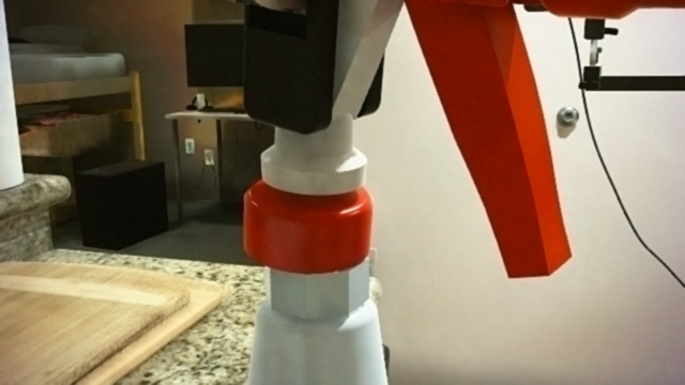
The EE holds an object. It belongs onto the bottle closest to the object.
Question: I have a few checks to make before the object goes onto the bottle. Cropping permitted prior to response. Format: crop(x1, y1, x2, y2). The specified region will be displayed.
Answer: crop(220, 50, 440, 270)
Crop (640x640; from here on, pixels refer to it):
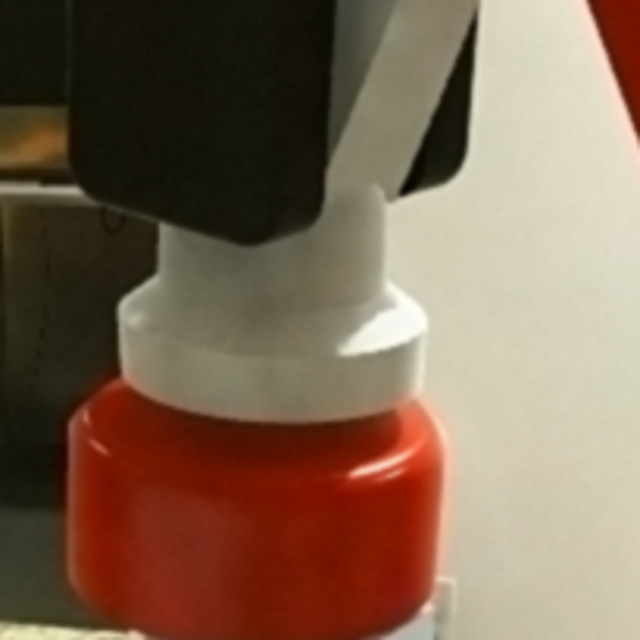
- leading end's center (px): (253, 565)
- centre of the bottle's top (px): (279, 601)
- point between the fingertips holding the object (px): (270, 183)
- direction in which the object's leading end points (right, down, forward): [-0.05, 0.93, 0.36]
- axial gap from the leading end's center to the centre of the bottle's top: 2.6 mm
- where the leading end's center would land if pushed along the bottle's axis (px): (253, 592)
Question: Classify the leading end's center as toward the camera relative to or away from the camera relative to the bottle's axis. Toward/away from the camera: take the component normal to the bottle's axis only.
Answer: away
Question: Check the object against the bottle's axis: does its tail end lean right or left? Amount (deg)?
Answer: right, 3°
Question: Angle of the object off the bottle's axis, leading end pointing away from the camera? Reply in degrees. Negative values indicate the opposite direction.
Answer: 8
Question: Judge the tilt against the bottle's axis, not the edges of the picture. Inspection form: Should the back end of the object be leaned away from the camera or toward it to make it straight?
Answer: The back end should be leaned 8° away from the camera.
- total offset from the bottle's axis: 3.4 mm
